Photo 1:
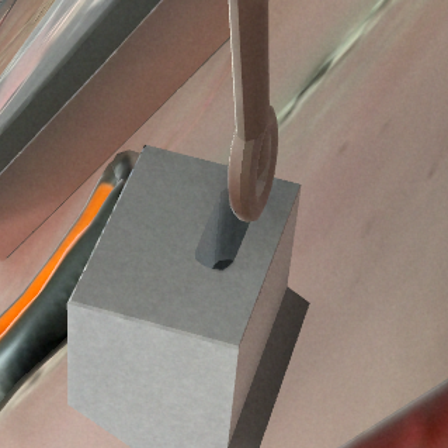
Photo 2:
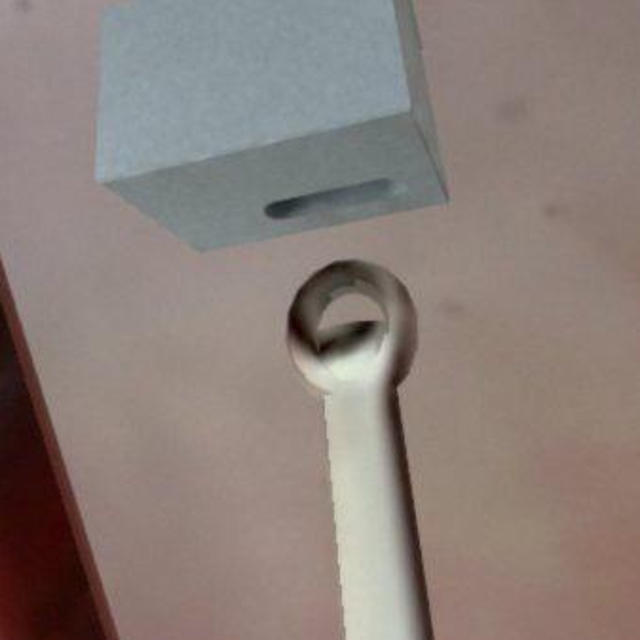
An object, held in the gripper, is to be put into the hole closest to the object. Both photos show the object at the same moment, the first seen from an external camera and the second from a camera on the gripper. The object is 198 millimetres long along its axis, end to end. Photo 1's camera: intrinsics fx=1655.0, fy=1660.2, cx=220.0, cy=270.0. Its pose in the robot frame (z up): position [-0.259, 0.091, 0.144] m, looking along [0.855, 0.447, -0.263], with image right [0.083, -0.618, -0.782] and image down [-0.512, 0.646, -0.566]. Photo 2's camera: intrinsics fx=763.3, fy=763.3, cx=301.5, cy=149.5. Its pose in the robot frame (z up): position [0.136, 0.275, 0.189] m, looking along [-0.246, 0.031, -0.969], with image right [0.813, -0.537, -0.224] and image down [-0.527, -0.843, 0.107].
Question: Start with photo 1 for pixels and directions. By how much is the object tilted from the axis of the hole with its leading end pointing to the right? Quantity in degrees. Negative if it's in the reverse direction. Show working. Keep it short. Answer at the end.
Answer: Leading end at (255, 210)
50 mm back along its center line: (248, 42)
If it were straight, that would be at (273, 51)
The difference has a component of 25.1 px to the left
At about 4.52 px/mm, that's 25.1 / 4.52 = 5.6 mm
Its back end leans asin(5.6 / 50) = 6° that way, so its leading end points to the right
Answer: 6
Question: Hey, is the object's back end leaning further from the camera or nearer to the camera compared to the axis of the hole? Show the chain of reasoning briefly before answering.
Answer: Leading end at (255, 210)
50 mm back along its center line: (248, 42)
If it were straight, that would be at (273, 51)
The difference has a component of 7.7 px further from the camera
At about 2.93 px/mm, that's 7.7 / 2.93 = 2.6 mm
Its back end leans asin(2.6 / 50) = 3° that way, so its leading end points nearer to the camera
Answer: further
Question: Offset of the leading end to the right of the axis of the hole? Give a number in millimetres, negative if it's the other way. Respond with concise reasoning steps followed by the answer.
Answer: Leading end at (255, 210), hole at (226, 227)
Gap along the axis ≈ 10.0 mm
Pushed straight in, it lands at (252, 238)
Its miss has a component of 26.5 px to the right
Scale that way ≈ 4.03 px/mm
Offset = 26.5 / 4.03 = 6.6 mm
Answer: 6.6
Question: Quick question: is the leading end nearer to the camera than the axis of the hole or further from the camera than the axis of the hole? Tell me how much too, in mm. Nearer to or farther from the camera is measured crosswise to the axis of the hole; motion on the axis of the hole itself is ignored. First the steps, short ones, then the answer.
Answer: Photo 1: leading end at (255, 210), hole at (226, 227)
Photo 2: leading end at (340, 259), hole at (333, 199)
Let g be the gap along the axis, d the offset away from photo 1's camera, and s the offset to the right in photo 1
s ≈ 6.6 mm
In photo 1 it looks 4.7 mm out along the axis: 0.69 g + 0.72 d - 0.01 s = 4.7
In photo 2 it looks 12.1 mm out along the axis: 0.92 g - 0.17 d + 0.36 s = 12.1
Solving: g = 10.0 mm, d = -3.0 mm
Answer: nearer, 3.0 mm
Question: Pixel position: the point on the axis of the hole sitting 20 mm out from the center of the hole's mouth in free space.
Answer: (232, 169)
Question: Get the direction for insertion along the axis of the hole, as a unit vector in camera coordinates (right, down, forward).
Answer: [-0.06, 0.67, 0.74]
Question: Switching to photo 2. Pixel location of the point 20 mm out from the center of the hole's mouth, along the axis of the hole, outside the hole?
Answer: (344, 296)
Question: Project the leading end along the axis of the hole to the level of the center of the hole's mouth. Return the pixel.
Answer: (335, 213)
